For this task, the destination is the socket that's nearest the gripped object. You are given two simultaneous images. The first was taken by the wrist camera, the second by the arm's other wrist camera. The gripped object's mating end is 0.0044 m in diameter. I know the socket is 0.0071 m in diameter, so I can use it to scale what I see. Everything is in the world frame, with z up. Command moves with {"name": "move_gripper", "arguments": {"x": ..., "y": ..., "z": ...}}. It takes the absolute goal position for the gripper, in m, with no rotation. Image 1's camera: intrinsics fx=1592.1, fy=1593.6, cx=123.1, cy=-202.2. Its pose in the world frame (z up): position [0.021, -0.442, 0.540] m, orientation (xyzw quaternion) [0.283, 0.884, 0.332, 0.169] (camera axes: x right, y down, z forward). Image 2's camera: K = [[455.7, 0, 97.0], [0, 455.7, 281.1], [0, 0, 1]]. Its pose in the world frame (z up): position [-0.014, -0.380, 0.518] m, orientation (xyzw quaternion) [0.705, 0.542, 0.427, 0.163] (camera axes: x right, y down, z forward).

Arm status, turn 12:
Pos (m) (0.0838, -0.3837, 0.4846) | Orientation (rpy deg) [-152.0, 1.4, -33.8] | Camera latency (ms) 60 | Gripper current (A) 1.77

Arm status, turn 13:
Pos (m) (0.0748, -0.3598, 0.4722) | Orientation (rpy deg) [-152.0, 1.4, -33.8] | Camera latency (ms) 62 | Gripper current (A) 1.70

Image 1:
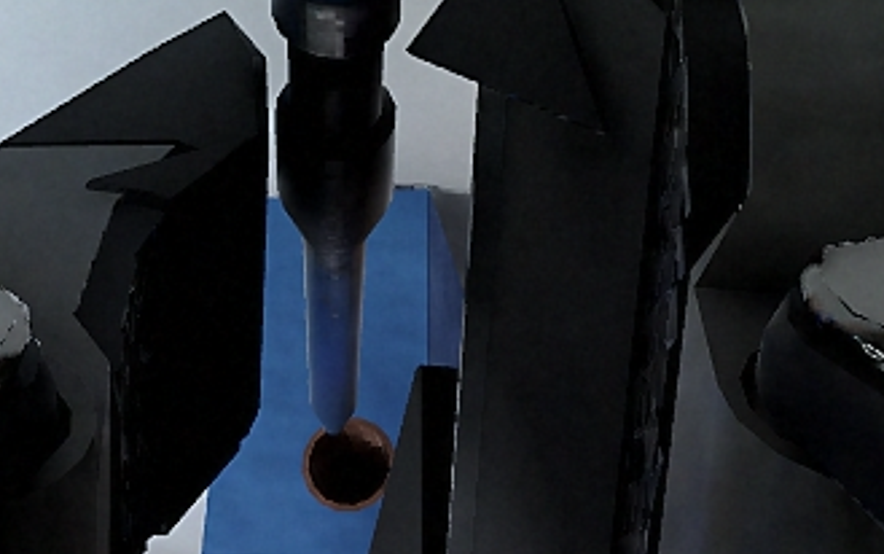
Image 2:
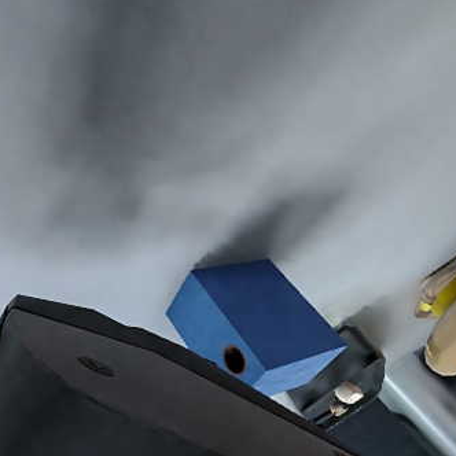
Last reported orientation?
[-152.0, 1.4, -33.8]
